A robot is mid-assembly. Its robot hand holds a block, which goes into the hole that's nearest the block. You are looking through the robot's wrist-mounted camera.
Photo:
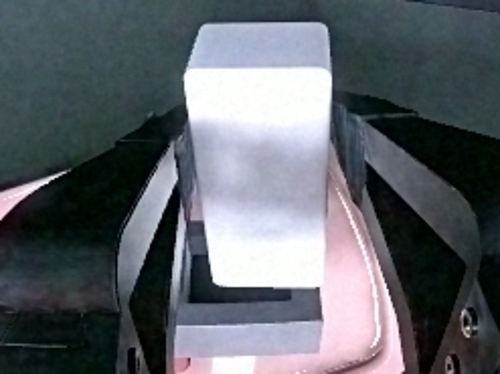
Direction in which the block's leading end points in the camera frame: [0.05, 0.87, 0.49]
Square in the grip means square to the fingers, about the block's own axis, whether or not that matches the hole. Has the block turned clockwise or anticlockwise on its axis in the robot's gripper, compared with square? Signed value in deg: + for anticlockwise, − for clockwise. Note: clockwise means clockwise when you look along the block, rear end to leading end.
-8.0
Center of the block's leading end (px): (270, 257)
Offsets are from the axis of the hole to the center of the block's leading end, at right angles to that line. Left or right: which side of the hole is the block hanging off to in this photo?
right
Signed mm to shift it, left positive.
9.8 mm
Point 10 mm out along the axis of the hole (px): (235, 249)
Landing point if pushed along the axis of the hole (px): (270, 265)
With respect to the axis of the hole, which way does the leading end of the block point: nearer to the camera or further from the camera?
Nearer
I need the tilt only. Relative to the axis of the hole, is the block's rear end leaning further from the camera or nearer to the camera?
Further
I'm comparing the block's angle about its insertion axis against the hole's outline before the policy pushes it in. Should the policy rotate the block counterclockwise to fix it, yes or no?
Yes.
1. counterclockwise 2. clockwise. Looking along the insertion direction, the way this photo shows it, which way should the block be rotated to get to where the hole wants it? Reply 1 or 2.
1
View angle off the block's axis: 40.3 degrees
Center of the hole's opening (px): (237, 267)
